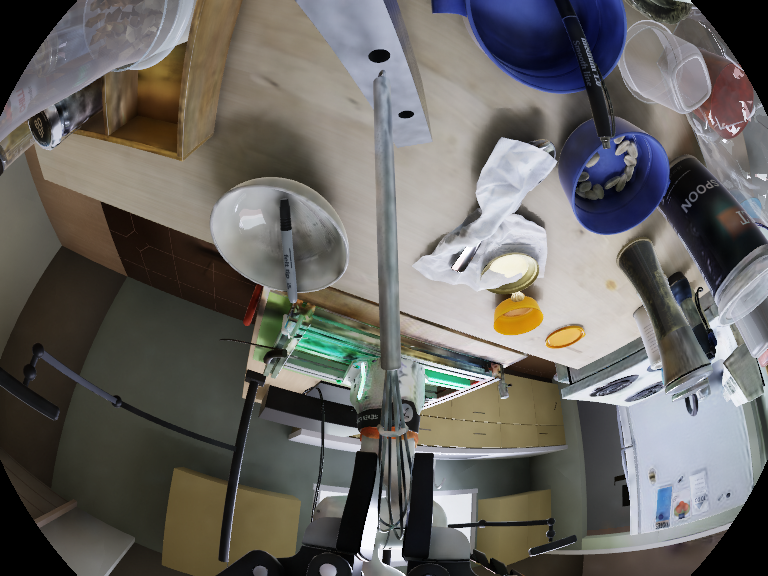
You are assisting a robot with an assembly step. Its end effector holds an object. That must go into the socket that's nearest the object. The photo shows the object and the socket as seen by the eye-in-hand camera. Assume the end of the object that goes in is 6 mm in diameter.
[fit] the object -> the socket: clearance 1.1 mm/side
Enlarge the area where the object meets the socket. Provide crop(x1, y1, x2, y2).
crop(330, 30, 440, 140)
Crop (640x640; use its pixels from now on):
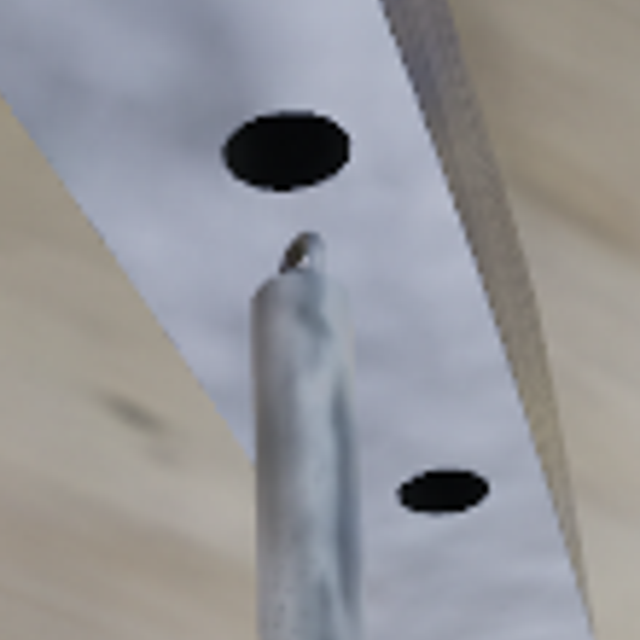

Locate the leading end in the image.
[298, 240]

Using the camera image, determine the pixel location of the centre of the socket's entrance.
[287, 152]

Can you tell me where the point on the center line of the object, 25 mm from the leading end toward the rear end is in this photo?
[310, 563]

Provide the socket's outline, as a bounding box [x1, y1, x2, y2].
[222, 111, 351, 191]

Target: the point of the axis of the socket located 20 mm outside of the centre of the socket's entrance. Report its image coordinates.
[315, 383]

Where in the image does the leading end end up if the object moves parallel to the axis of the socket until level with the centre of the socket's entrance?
[287, 151]

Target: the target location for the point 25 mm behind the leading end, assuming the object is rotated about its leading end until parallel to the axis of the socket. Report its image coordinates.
[336, 567]

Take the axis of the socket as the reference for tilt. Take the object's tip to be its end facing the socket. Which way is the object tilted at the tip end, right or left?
Right

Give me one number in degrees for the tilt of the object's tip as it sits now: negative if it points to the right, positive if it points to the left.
-3°

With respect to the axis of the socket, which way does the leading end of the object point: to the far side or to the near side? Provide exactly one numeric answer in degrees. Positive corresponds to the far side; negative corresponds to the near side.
2

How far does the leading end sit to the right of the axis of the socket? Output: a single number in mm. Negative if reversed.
0
